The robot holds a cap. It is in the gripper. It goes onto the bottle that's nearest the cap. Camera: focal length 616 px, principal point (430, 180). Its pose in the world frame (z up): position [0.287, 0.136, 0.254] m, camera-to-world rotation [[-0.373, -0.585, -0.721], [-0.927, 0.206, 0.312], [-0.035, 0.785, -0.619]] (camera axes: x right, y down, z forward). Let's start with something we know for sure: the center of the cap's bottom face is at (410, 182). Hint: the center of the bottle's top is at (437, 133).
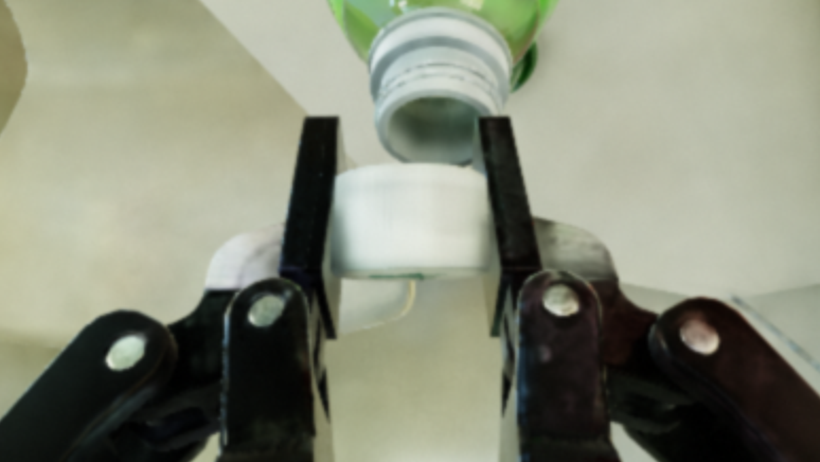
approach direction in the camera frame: [0.03, -0.78, 0.62]
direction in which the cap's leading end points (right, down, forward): [-0.02, -0.97, 0.23]
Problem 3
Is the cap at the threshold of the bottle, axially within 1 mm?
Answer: no
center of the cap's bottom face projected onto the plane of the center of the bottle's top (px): (414, 119)
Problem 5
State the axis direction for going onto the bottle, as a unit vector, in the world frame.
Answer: [0.00, 0.00, -1.00]
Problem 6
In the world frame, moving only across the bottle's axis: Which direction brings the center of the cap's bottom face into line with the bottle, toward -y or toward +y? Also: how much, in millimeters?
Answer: 2.9 mm -y
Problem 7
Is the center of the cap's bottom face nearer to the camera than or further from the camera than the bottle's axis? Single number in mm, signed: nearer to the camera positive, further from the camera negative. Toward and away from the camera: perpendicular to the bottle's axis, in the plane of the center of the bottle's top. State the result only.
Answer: 3.7
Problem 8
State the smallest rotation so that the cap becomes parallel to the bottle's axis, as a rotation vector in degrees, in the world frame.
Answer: [6, 24, 0]
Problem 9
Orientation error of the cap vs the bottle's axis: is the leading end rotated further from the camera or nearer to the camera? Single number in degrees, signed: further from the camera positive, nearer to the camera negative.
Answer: -25
